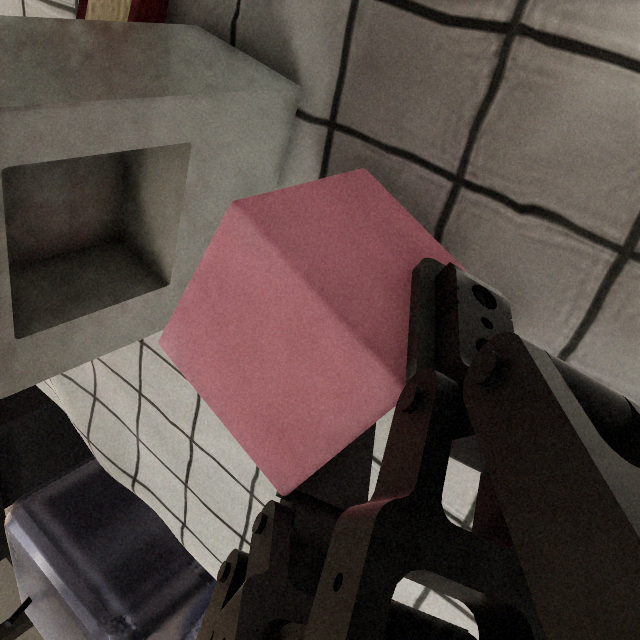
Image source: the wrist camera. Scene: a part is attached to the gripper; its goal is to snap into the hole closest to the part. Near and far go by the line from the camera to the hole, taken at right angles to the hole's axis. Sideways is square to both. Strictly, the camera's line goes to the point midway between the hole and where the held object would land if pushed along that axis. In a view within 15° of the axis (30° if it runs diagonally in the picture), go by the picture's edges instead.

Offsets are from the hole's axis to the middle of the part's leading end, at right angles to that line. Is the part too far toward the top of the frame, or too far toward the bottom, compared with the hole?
Too far toward the top
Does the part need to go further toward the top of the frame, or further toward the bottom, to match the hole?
Further toward the bottom
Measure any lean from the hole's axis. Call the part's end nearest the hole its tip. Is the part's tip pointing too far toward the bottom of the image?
No
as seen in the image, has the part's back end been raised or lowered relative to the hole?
it's been lowered.
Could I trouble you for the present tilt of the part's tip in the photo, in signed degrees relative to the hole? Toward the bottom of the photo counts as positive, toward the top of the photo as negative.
-9°
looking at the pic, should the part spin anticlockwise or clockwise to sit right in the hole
anticlockwise
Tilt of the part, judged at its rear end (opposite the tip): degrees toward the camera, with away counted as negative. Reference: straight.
-12°
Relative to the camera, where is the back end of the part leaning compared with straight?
Away from the camera
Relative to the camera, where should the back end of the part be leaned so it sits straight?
Toward the camera
